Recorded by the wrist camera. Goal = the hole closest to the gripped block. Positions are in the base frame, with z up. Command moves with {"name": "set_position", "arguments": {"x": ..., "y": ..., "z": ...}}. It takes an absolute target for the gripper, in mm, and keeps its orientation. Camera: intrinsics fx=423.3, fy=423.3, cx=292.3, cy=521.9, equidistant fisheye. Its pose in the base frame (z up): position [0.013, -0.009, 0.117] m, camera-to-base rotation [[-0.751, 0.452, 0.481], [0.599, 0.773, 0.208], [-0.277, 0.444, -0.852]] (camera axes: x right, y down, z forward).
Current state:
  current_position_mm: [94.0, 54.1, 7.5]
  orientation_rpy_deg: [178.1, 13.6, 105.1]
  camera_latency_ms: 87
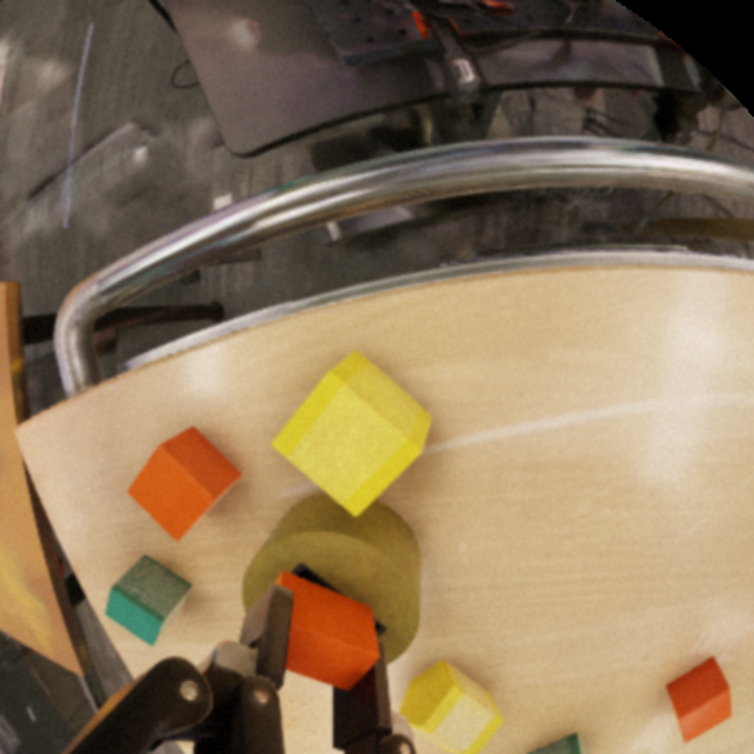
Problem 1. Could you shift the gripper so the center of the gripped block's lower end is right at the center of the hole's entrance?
{"name": "set_position", "arguments": {"x": 95.9, "y": 61.6, "z": 2.8}}
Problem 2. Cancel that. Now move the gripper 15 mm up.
{"name": "set_position", "arguments": {"x": 94.0, "y": 54.1, "z": 22.5}}
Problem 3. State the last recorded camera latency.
87 ms
